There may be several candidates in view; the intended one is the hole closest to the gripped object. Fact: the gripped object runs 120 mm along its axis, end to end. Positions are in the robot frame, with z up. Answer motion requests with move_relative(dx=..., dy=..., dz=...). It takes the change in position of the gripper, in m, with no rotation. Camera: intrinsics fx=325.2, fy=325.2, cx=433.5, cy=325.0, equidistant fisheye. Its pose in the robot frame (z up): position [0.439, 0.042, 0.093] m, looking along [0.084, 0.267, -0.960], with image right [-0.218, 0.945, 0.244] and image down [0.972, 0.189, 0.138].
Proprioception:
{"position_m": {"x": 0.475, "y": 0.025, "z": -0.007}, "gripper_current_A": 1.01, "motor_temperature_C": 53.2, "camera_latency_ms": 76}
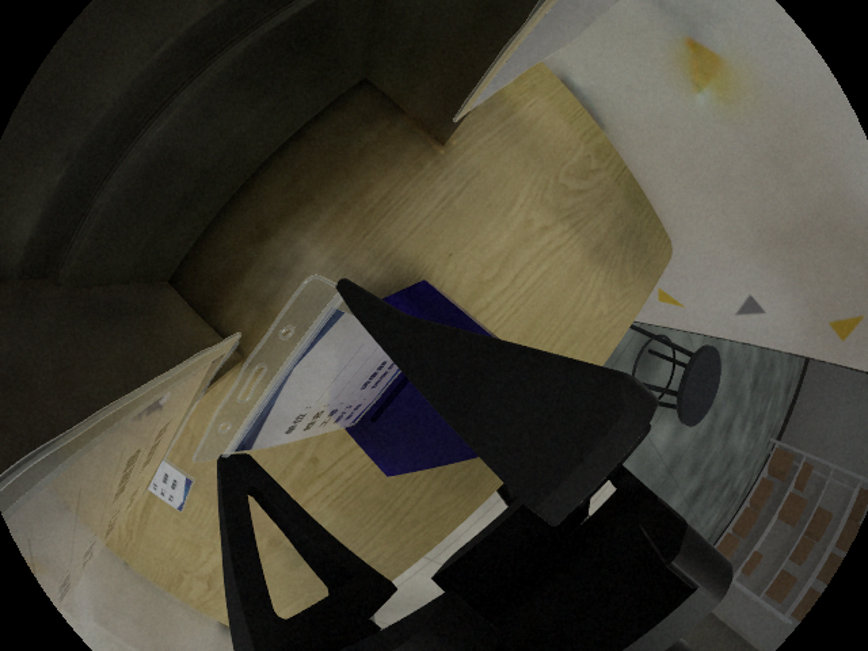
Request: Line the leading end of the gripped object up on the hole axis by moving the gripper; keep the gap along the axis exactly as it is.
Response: move_relative(dx=0.003, dy=-0.003, dz=-0.002)
